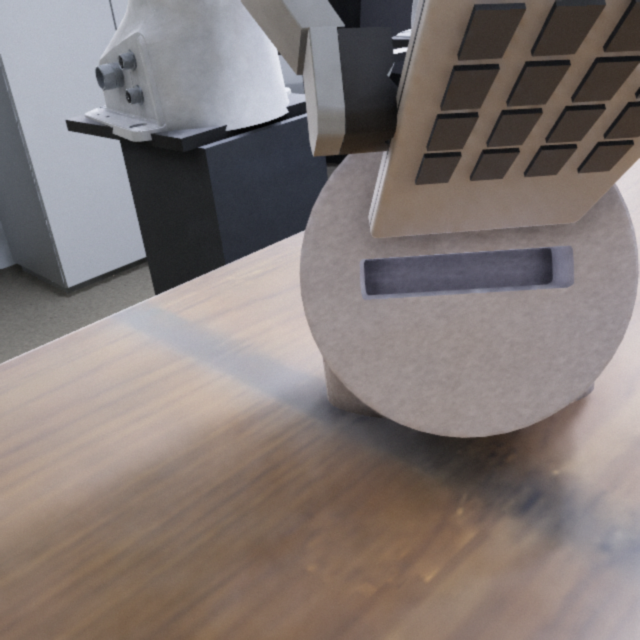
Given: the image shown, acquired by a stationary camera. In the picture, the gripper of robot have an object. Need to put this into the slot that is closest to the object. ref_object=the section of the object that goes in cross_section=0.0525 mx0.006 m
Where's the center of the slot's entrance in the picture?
(465, 273)
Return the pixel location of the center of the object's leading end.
(474, 221)
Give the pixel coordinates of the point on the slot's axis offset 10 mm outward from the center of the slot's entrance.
(468, 273)
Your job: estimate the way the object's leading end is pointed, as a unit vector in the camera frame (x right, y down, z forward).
[-0.04, 0.28, 0.96]
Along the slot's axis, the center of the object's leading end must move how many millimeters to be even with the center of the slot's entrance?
Unclear from nearly end-on: about 11 to 32 mm. A side view would help.
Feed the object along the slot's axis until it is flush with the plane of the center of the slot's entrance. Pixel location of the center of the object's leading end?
(465, 225)
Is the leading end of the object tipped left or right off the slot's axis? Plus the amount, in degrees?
Left, 8 degrees
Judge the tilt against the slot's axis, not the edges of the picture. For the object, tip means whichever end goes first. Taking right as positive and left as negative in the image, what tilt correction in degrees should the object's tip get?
8°
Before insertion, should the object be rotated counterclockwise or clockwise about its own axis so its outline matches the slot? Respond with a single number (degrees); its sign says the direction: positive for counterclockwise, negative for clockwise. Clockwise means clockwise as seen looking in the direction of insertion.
-3
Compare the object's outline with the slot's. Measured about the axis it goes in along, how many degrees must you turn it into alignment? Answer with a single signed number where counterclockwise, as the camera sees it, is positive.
-3 degrees
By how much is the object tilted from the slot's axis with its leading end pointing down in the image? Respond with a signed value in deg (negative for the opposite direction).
+21
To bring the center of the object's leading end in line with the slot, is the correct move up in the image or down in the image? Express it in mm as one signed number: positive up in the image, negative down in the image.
-13
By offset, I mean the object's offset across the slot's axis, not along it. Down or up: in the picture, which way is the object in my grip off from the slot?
up
